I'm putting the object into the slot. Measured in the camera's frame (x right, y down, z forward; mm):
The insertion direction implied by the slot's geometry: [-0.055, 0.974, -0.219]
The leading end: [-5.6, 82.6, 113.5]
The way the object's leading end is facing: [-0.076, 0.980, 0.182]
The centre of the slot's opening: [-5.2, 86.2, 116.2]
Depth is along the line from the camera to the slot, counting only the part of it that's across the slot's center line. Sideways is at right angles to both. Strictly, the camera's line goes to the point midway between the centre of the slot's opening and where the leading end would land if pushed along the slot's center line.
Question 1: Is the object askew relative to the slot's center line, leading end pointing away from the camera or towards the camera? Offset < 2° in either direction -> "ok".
Away
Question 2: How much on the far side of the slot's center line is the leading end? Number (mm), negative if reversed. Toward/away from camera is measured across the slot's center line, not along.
-3.5
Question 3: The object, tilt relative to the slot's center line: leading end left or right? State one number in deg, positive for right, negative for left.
-1
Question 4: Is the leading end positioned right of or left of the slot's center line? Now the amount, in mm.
0.6 mm left
